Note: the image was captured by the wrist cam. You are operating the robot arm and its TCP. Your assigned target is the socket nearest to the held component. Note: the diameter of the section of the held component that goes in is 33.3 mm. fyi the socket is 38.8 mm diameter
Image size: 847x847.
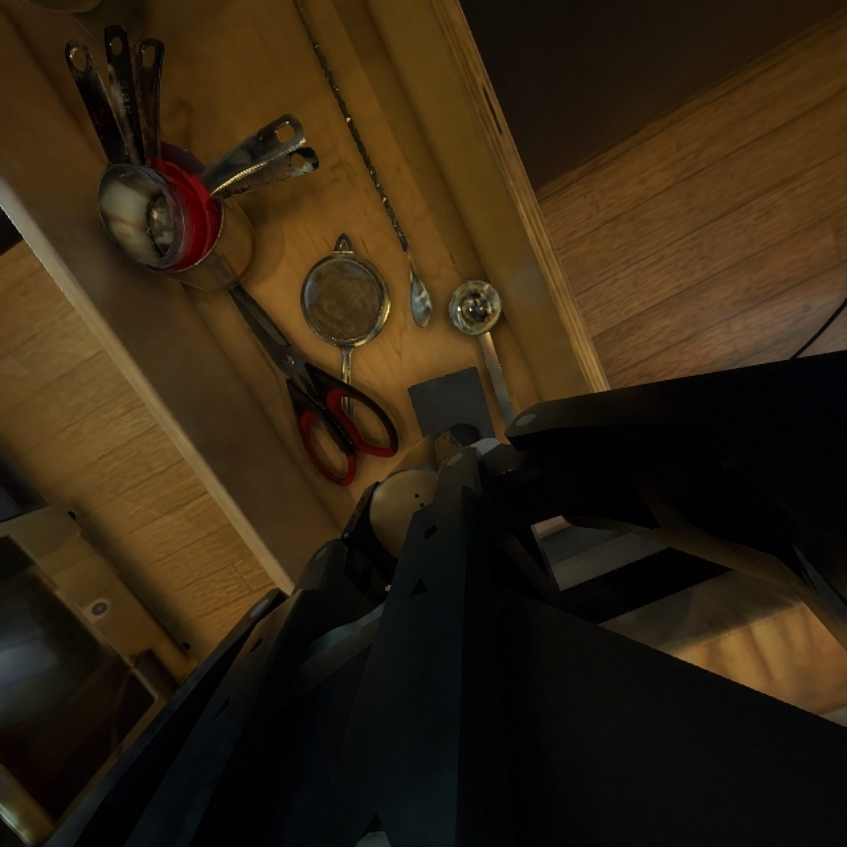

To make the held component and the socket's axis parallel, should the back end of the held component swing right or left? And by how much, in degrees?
4 deg right

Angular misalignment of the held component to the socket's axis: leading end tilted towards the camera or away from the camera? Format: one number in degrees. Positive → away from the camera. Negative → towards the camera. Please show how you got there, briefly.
Leading end at (437, 459)
50 mm back along its center line: (430, 486)
If it were straight, that would be at (441, 497)
The difference has a component of 13.6 px towards the camera
At about 2.18 px/mm, that's 13.6 / 2.18 = 6.2 mm
Its back end leans asin(6.2 / 50) = 7° that way, so its leading end points away from the camera
So: 7

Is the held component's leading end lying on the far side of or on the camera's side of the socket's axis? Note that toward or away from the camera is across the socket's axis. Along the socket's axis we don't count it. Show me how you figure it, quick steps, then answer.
Leading end at (437, 459), socket at (462, 445)
Gap along the axis ≈ 65.7 mm
Pushed straight in, it lands at (435, 434)
Its miss has a component of 17.6 px towards the camera
Scale that way ≈ 1.13 px/mm
Offset = 17.6 / 1.13 = 15.6 mm
So: Camera's side

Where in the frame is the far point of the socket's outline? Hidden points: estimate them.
(468, 465)

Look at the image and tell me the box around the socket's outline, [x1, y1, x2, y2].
[439, 423, 484, 466]

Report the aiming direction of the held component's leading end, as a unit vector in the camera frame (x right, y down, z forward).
[0.12, -0.09, 0.99]
